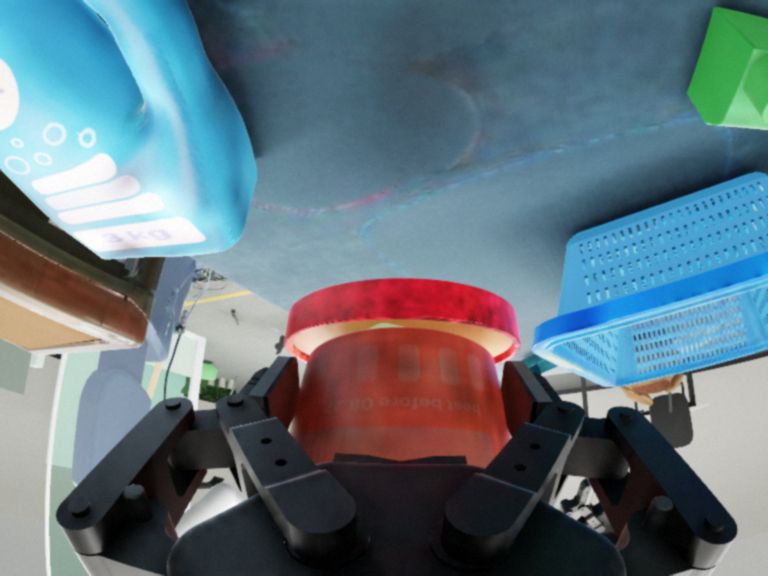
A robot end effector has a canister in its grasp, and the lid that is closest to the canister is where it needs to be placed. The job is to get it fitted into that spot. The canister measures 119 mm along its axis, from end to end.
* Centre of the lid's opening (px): x=402, y=356
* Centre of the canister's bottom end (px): x=400, y=370
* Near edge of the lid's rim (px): x=402, y=319
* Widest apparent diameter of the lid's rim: 223 px
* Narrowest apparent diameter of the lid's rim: 57 px
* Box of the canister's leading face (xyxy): [307, 325, 494, 400]
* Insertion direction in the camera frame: [0.02, -0.92, 0.40]
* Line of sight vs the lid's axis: 76°
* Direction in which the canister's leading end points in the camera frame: [0.03, -0.82, 0.57]
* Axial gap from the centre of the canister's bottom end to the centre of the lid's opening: 11 mm
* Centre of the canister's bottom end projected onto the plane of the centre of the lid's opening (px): x=401, y=347
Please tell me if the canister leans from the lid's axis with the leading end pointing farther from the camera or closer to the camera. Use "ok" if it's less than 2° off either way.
Farther
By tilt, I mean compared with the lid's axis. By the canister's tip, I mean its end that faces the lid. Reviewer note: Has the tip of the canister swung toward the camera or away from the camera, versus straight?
The tip has swung 11° away from the camera.
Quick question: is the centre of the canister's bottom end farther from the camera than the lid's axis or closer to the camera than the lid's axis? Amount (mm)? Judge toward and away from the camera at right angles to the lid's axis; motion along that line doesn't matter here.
Closer, 16 mm
